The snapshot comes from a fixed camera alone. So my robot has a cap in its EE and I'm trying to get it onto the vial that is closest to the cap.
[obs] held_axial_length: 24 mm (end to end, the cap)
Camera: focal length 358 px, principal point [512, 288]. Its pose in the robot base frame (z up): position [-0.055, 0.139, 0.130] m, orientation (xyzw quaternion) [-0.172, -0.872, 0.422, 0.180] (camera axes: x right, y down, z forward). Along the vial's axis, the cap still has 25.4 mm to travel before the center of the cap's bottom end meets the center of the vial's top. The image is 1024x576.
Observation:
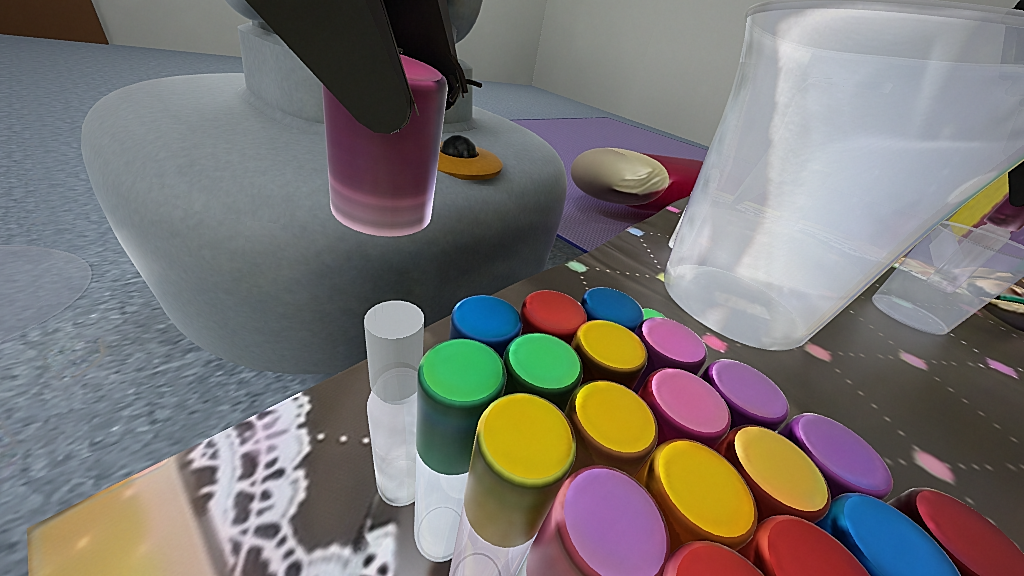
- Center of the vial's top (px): [395, 318]
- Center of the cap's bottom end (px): [383, 209]
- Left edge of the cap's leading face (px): [330, 205]
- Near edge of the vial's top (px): [395, 338]
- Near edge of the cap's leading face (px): [383, 237]
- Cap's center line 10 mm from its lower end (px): [385, 156]
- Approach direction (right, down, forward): [-0.17, 0.80, 0.58]
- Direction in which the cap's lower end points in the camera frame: [-0.26, 0.73, 0.63]
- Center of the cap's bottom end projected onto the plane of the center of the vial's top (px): [387, 316]
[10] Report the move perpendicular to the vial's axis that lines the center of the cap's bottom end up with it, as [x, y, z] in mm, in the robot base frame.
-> [-1.3, 1.2, 0.0]
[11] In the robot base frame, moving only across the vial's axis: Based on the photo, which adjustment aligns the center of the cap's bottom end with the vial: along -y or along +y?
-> +y
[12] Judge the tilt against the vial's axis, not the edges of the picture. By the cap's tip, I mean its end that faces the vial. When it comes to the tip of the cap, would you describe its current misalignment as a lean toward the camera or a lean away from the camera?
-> Away
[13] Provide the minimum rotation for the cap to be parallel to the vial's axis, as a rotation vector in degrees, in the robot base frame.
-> [6, 3, 0]
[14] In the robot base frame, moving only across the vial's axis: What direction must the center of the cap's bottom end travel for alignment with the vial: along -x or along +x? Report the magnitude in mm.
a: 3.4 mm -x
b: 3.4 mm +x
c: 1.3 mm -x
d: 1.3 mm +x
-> c
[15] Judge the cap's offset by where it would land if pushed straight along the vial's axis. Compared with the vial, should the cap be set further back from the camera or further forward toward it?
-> Further forward
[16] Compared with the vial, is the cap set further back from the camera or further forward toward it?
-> Further back
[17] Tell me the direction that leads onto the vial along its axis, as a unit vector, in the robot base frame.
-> [0.00, 0.00, -1.00]
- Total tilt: 7°
